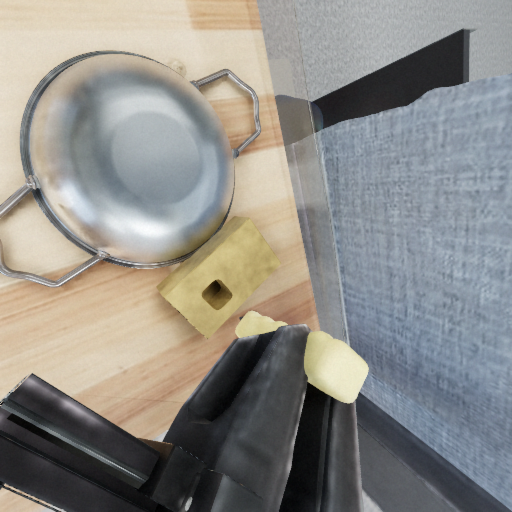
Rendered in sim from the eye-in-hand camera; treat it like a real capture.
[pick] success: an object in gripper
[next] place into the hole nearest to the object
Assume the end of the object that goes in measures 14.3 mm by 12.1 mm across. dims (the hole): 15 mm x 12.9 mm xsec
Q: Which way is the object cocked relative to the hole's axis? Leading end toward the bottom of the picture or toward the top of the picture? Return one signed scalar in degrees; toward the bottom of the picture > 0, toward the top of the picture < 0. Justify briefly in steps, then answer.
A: Leading end at [251, 328]
50 mm back along its center line: [336, 367]
If it were straight, that would be at [346, 406]
The difference has a component of 39.8 px toward the top of the picture
At about 3.61 px/mm, that's 39.8 / 3.61 = 11.0 mm
Its back end leans asin(11.0 / 50) = 13° that way, so its leading end points toward the bottom of the picture
Final answer: +13
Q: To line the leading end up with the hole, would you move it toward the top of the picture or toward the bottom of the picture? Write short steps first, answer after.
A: Leading end at [251, 328], hole at [217, 295]
Gap along the axis ≈ 36.1 mm
Pushed straight in, it lands at [218, 301]
Its miss has a component of 6.9 px toward the bottom of the picture
Scale that way ≈ 1.83 px/mm
Offset = 6.9 / 1.83 = 3.8 mm
Final answer: up
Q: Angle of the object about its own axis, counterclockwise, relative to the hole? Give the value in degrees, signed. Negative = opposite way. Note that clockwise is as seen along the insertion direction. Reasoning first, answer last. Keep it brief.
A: Across its leading end, its midline runs from [244, 340] to [259, 317]
Matched to the hole, that would run from [242, 339] to [260, 318]
So it's rolled about 8° counterclockwise
Final answer: +8
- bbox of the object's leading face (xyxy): [231, 308, 270, 349]
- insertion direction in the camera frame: [-0.49, -0.16, 0.85]
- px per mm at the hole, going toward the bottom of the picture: 1.8
